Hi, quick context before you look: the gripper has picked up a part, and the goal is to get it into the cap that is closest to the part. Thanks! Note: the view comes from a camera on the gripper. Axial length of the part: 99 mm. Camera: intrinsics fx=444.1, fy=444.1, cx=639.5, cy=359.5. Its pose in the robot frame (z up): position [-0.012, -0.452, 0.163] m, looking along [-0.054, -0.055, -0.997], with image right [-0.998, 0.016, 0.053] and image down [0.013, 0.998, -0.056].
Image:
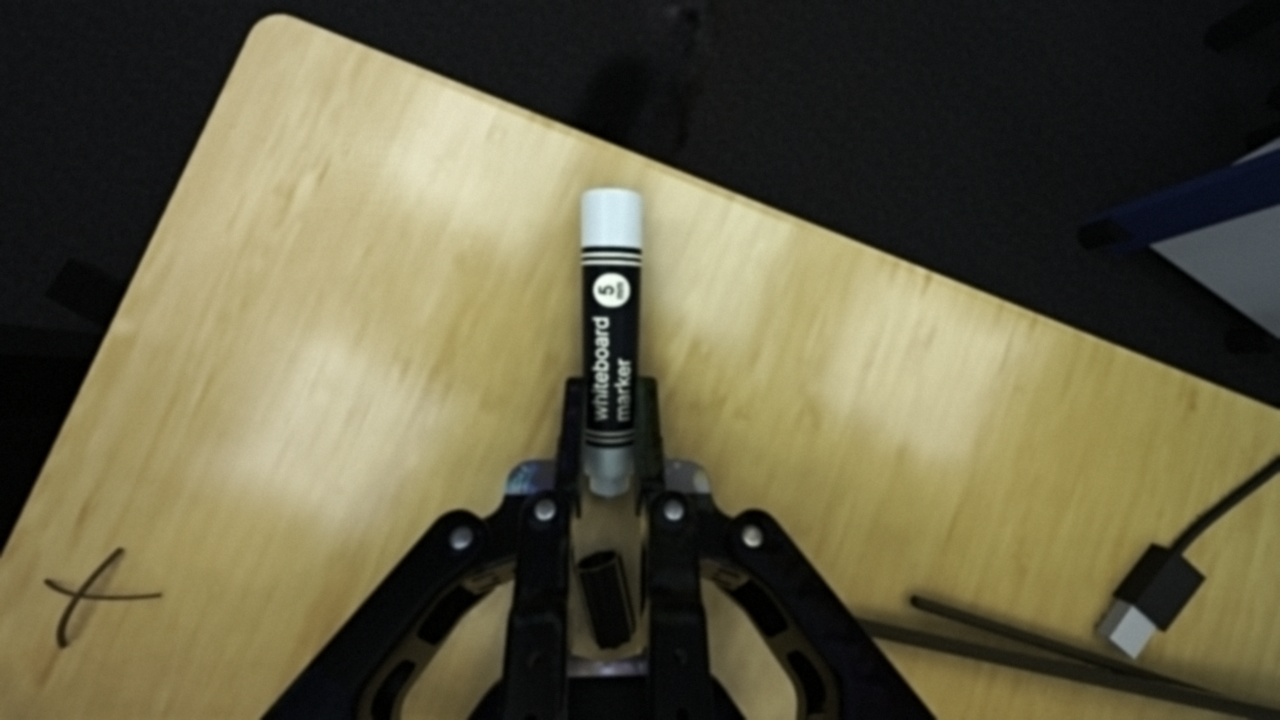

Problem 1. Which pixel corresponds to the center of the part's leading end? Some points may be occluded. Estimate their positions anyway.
[609, 499]
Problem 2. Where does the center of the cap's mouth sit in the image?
[596, 559]
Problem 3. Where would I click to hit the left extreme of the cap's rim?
[577, 566]
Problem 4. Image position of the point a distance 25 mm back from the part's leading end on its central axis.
[610, 428]
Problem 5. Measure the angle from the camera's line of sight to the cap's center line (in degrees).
70.3°
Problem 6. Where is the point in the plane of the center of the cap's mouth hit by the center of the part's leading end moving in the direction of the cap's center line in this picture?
[622, 552]
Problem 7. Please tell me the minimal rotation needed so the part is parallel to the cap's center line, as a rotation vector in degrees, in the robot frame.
[11, 3, 14]
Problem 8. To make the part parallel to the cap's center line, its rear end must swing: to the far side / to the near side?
far side
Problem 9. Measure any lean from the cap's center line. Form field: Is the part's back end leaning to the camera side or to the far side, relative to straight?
The back end leans 13.5° to the camera side.
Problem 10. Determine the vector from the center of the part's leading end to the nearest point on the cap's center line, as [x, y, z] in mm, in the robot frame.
[8.6, 2.0, 0.4]
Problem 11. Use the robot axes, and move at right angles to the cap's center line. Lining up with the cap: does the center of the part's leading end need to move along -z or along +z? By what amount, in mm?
+z, 0.4 mm
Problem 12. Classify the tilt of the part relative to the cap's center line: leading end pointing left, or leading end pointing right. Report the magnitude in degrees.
left, 13.0°
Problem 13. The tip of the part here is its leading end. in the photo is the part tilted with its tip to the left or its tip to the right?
left
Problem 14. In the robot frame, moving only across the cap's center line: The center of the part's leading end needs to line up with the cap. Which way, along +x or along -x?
+x
